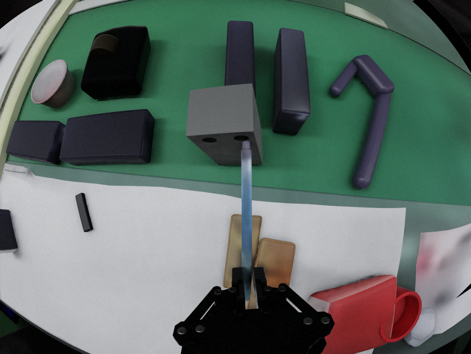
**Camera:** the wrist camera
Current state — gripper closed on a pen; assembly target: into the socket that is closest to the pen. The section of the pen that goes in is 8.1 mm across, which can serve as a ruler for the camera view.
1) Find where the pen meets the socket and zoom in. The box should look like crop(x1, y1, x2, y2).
crop(210, 110, 310, 210)
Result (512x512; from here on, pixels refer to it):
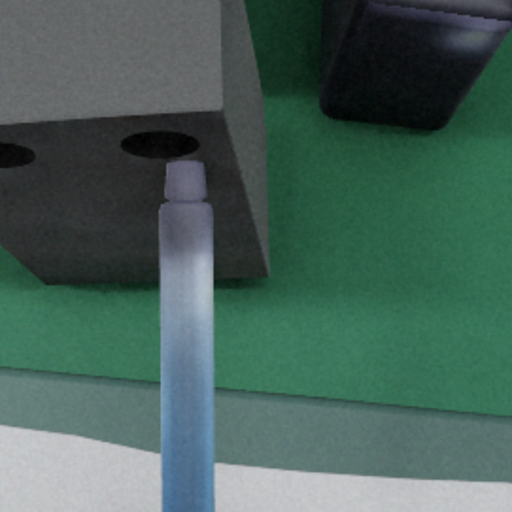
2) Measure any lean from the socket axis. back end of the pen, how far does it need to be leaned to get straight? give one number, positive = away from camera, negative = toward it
-10°
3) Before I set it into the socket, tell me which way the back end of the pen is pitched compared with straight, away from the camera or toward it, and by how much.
Away from the camera by 10°
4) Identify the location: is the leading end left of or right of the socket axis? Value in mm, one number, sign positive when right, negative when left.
4
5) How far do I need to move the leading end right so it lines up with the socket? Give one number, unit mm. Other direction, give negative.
-4
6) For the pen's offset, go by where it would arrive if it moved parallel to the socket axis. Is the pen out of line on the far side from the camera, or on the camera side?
On the camera side, 4 mm.
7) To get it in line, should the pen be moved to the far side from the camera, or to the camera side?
To the far side from the camera, 4 mm.
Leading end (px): (185, 163)
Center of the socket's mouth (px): (159, 145)
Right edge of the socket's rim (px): (200, 145)
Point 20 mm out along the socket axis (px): (160, 269)
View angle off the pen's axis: 81°
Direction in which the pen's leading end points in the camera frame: [-0.01, -1.00, 0.00]
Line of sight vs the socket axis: 70°
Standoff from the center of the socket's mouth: 4 mm
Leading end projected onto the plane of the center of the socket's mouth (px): (185, 137)
